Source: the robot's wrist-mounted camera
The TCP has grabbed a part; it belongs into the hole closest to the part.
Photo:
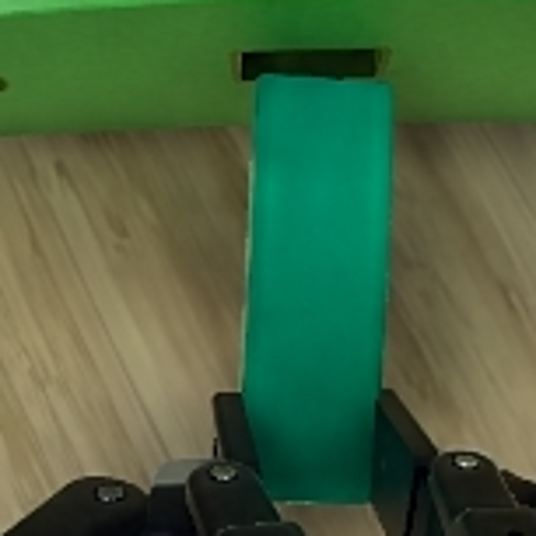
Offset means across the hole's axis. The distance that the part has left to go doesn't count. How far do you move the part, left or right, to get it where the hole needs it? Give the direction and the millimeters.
2.4 mm left

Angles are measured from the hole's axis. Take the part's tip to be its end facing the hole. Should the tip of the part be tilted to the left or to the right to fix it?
The tip should be tilted to the left.

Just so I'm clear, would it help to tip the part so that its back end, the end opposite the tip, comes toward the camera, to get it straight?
Yes
